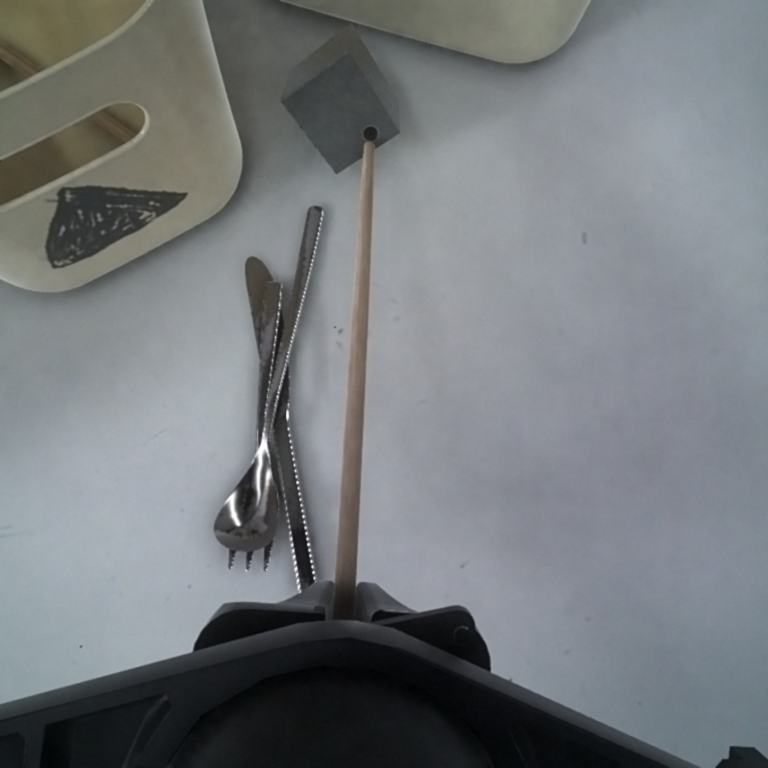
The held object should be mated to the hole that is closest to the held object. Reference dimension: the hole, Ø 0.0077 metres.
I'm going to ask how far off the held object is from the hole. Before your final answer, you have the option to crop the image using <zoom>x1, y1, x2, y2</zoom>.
<zoom>310, 100, 410, 200</zoom>
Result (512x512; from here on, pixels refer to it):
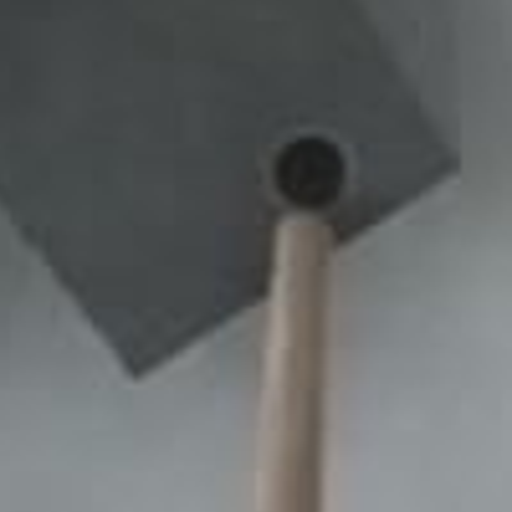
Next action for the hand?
Tilt the held object's back end 13 degrees toward the viewer, pivoting on its leading end. Shift the held object 4.0 mm toward the viewer. Then push it straight in.
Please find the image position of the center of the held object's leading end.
[305, 229]
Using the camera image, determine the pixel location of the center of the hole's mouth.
[310, 173]
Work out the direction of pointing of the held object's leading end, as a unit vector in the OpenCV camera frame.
[0.03, -0.88, 0.47]
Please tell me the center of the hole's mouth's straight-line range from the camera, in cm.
30.9 cm
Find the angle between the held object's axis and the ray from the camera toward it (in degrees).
39
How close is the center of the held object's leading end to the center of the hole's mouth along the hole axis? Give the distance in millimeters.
3.7 mm
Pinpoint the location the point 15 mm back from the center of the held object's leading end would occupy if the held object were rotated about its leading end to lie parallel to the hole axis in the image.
[302, 301]
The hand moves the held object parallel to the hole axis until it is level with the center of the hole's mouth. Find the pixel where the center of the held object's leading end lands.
[305, 212]
